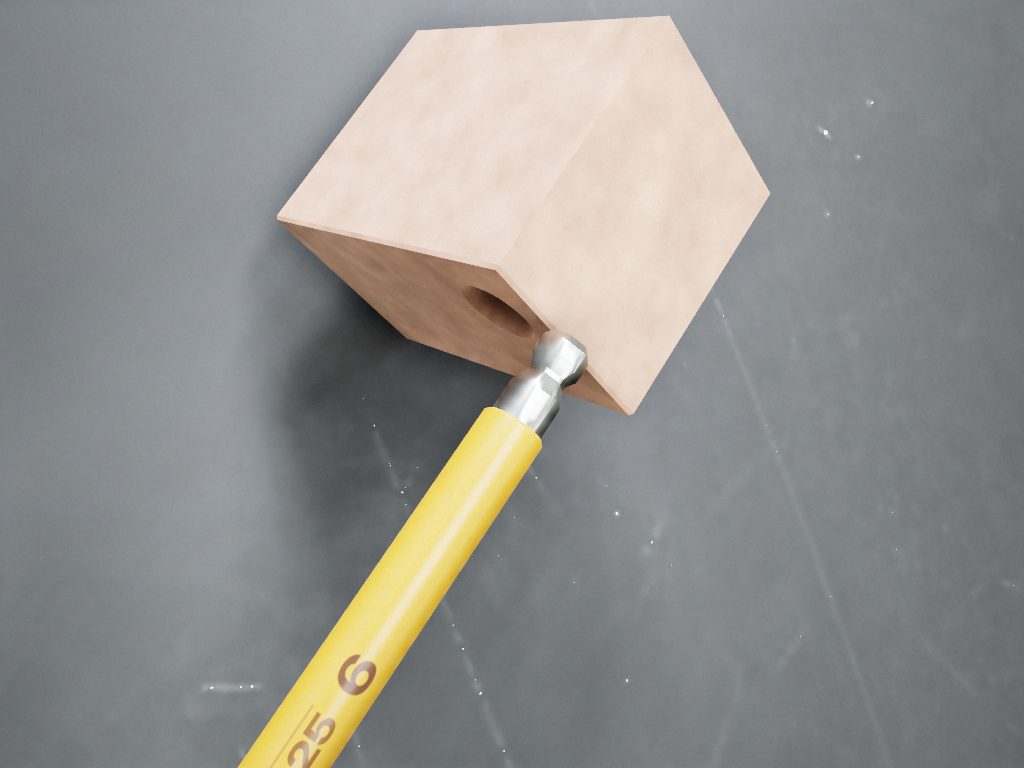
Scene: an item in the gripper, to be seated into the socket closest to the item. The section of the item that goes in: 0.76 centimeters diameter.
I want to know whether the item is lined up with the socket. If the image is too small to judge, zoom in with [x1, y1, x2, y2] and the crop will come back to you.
[390, 170, 800, 580]
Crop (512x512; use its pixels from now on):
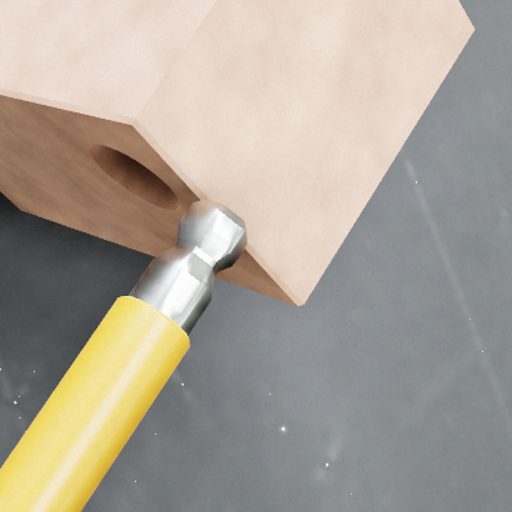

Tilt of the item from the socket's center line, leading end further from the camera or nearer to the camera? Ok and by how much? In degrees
further, 2°

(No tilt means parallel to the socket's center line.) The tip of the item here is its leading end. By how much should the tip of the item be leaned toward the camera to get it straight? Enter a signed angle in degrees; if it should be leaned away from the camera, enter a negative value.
2°

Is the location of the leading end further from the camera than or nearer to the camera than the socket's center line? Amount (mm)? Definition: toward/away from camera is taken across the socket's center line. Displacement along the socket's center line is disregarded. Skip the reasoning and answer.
nearer, 9.0 mm

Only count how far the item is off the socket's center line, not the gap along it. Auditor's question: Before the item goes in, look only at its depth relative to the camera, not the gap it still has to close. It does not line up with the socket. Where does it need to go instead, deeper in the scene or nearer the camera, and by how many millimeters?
Deeper in the scene, 9.0 mm
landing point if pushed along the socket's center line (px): (230, 209)

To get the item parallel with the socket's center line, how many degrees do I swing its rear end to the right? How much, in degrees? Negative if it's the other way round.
1
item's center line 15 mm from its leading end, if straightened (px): (136, 353)
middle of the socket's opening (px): (134, 177)
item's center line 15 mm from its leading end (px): (134, 350)
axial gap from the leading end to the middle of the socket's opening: 0.7 mm
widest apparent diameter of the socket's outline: 108 px
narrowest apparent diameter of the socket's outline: 29 px
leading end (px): (226, 215)
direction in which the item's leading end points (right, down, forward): [0.55, -0.80, 0.25]
